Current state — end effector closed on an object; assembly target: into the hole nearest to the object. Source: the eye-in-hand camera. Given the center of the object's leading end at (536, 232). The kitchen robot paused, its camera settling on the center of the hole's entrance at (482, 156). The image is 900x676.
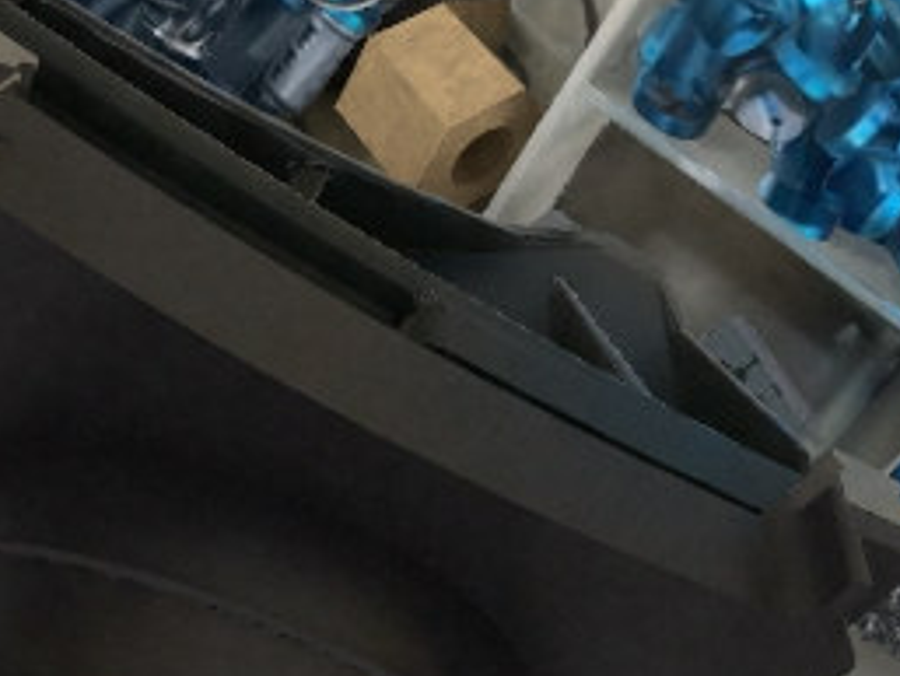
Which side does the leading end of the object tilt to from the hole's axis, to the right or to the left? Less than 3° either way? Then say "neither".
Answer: neither
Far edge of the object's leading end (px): (543, 239)
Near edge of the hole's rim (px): (470, 142)
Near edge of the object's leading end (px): (529, 224)
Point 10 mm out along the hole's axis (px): (513, 191)
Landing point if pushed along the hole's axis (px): (471, 159)
